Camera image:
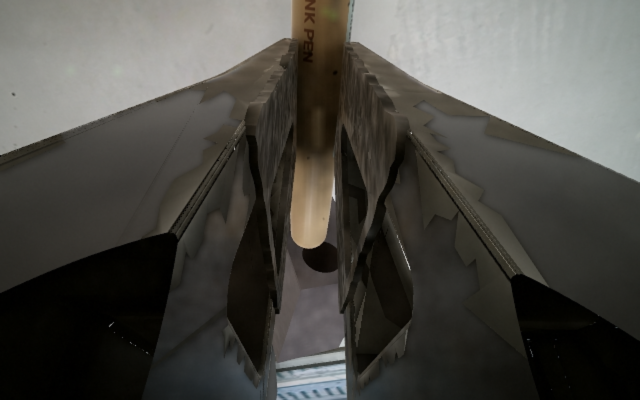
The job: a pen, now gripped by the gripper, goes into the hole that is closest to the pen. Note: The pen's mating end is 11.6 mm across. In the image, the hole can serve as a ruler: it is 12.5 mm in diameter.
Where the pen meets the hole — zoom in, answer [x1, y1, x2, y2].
[210, 140, 410, 340]
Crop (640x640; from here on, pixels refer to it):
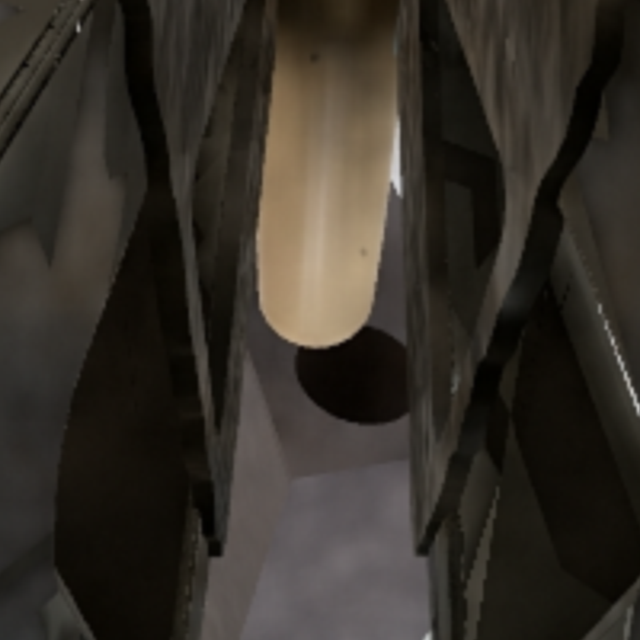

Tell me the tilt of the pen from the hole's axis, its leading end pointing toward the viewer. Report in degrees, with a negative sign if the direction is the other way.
+3

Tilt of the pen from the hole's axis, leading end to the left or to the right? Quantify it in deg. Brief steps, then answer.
Leading end at (314, 327)
30 mm back along its center line: (332, 37)
If it were straight, that would be at (394, 62)
The difference has a component of 68.2 px to the left
At about 13.12 px/mm, that's 68.2 / 13.12 = 5.2 mm
Its rear end leans asin(5.2 / 30) = 10° that way, so its leading end points to the right
Answer: 10 degrees right
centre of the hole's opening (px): (359, 371)
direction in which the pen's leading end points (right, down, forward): [-0.07, 0.81, 0.58]
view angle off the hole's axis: 42 degrees
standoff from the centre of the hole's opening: 4.3 mm
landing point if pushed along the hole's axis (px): (304, 358)
